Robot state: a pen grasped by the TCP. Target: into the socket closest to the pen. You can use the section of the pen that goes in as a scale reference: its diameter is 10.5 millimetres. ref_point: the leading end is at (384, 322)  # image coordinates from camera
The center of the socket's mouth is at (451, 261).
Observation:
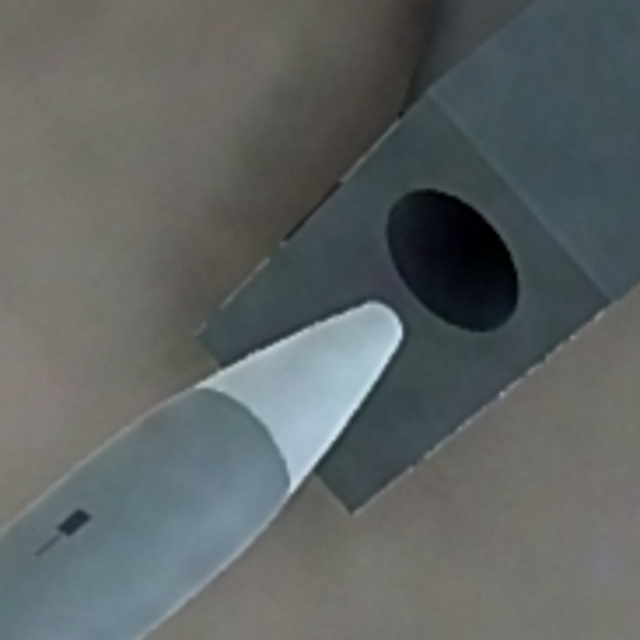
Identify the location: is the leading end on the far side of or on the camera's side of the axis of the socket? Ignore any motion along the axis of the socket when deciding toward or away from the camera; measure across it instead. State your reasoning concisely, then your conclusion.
Leading end at (384, 322), socket at (451, 261)
Gap along the axis ≈ 9.9 mm
Pushed straight in, it lands at (474, 244)
Its miss has a component of 28.4 px towards the camera
Scale that way ≈ 9.36 px/mm
Offset = 28.4 / 9.36 = 3.0 mm
=> camera's side
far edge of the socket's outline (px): (412, 294)
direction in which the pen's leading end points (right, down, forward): [0.69, -0.59, 0.42]
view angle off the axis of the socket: 52°
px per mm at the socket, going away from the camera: 9.2
